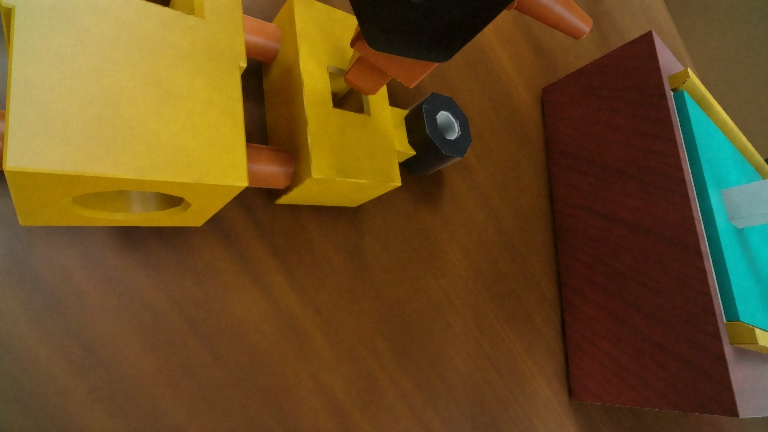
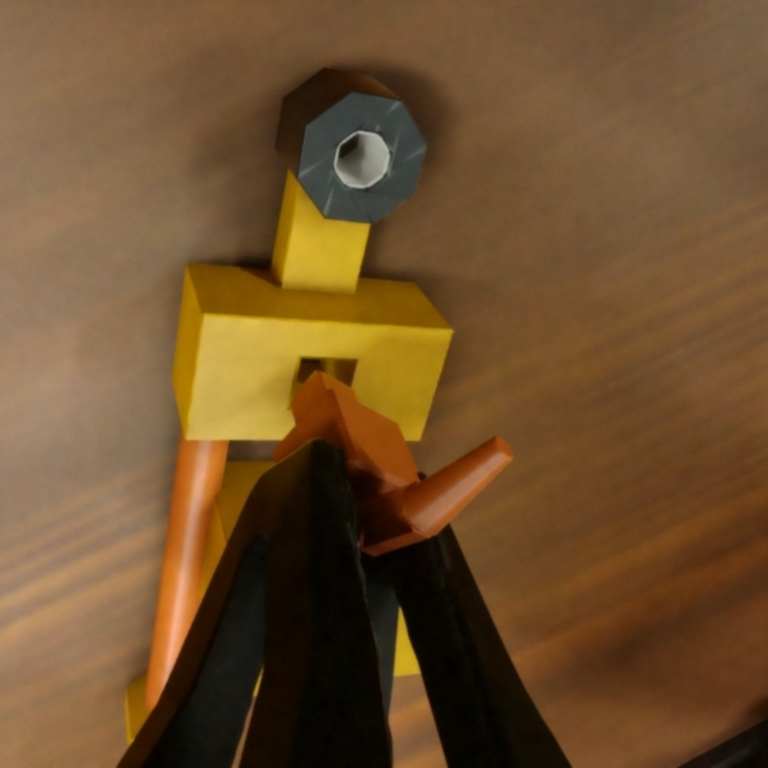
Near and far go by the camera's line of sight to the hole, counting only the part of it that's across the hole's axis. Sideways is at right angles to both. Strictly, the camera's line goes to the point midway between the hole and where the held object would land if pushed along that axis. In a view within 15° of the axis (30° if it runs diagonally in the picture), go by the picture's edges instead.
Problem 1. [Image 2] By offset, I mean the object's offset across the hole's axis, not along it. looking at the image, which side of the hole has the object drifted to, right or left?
left

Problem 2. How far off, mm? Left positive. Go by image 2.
0.7 mm

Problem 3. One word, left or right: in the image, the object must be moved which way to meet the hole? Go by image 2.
right

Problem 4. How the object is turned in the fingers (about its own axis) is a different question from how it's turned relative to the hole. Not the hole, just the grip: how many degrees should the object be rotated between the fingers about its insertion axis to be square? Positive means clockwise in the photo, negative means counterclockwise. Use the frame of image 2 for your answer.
-6°

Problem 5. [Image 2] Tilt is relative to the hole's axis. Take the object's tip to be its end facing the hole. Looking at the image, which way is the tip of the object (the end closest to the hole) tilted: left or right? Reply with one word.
right

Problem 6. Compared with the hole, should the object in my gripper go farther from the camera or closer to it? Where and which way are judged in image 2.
It should go farther from the camera.

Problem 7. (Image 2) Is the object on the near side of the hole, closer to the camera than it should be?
Yes

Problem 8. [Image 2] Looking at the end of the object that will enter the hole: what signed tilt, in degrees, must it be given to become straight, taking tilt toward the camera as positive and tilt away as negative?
-3°

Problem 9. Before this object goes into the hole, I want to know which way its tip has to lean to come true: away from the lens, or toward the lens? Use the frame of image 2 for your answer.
Away from the lens

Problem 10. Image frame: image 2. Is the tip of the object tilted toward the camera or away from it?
toward

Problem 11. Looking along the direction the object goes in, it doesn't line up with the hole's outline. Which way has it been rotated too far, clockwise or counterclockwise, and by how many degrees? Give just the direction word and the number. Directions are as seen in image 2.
clockwise 26
